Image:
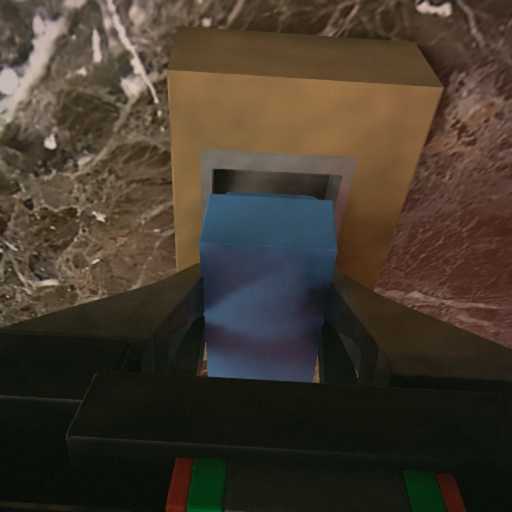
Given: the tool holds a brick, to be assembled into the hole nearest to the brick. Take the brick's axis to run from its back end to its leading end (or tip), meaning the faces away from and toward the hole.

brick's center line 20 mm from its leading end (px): (263, 323)
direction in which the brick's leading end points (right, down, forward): [0.05, -0.69, 0.72]
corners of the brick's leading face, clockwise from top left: (220, 189), (321, 195), (301, 333), (224, 328)
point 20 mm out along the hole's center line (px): (269, 312)
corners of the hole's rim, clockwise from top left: (212, 168), (342, 175), (306, 331), (209, 328)
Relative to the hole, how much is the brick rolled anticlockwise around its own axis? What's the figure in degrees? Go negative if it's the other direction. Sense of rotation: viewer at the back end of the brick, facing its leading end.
3
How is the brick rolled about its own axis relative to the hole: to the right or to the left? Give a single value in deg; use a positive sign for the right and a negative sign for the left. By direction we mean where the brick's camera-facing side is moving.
-3
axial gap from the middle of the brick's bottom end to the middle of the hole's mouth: 0.0037 m
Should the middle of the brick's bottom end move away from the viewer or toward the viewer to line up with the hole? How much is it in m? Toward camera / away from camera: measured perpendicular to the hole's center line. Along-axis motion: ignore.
0.0000 m
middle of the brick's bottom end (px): (266, 271)
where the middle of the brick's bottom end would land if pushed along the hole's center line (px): (266, 262)
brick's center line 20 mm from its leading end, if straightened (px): (268, 323)
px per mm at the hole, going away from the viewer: 2.3
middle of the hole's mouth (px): (266, 262)
